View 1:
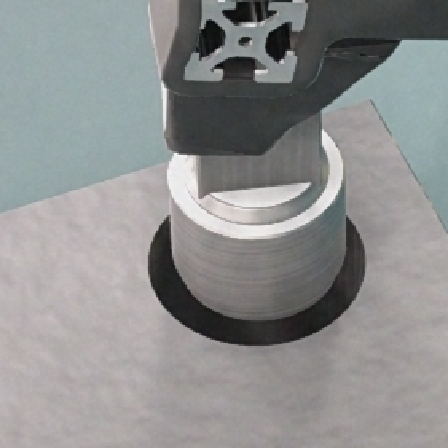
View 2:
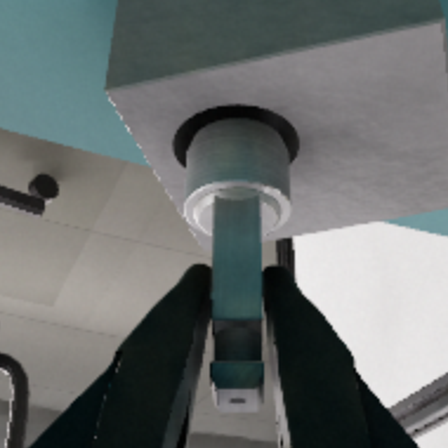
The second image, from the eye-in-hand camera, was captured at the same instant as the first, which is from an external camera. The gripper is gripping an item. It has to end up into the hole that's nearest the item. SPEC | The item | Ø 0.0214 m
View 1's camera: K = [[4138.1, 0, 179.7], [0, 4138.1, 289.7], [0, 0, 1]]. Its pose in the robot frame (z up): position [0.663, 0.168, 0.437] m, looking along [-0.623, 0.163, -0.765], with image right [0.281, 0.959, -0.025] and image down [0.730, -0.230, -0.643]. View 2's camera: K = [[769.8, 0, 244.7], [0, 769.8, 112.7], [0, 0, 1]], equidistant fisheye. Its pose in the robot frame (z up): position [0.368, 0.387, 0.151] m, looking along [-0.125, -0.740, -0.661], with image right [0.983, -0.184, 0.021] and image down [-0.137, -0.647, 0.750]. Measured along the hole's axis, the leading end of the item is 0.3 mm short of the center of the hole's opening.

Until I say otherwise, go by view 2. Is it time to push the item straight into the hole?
Yes. It's lined up and straight, so push it straight in.
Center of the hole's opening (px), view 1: x=256, y=261
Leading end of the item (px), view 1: x=259, y=262
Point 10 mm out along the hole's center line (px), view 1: x=255, y=208
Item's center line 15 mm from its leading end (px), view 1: x=256, y=180
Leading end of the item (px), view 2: x=237, y=147
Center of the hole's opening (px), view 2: x=236, y=147
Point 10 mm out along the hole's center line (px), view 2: x=236, y=185
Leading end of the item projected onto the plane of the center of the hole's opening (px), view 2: x=237, y=146
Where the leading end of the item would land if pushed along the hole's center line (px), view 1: x=259, y=263

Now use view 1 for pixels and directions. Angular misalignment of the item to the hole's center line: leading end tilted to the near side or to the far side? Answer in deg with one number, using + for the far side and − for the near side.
-1
